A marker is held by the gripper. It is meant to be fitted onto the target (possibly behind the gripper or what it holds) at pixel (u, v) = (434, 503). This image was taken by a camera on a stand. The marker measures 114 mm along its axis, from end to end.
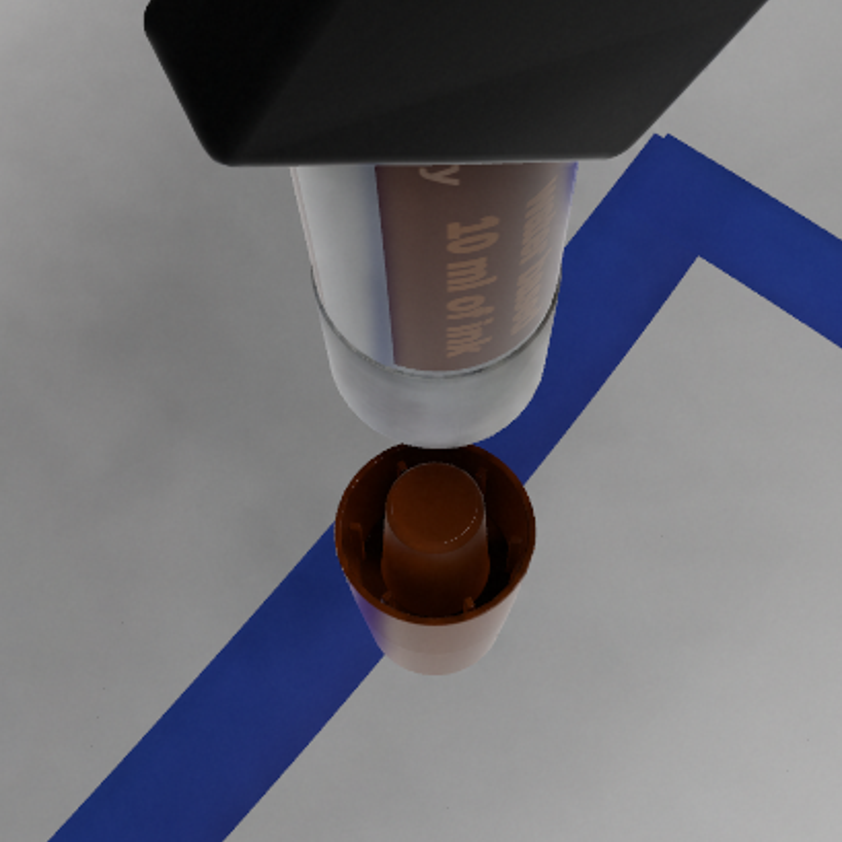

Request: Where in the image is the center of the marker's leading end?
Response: (437, 346)
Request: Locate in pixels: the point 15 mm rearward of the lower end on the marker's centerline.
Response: (436, 268)
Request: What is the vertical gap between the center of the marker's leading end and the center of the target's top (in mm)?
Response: 13.2 mm
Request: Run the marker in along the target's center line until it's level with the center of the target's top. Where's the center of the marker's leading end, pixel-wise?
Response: (438, 420)
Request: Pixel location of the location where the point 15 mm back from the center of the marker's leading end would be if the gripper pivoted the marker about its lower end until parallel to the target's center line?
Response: (434, 240)
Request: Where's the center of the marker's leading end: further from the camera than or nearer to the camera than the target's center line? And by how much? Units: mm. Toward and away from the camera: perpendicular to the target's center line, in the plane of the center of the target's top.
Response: Further, 8.2 mm
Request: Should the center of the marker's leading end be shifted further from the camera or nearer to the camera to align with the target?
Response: Nearer
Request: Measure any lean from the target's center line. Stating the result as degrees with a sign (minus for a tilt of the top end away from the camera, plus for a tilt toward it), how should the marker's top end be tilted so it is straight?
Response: -9°
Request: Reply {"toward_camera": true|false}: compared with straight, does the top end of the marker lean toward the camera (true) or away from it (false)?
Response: {"toward_camera": true}
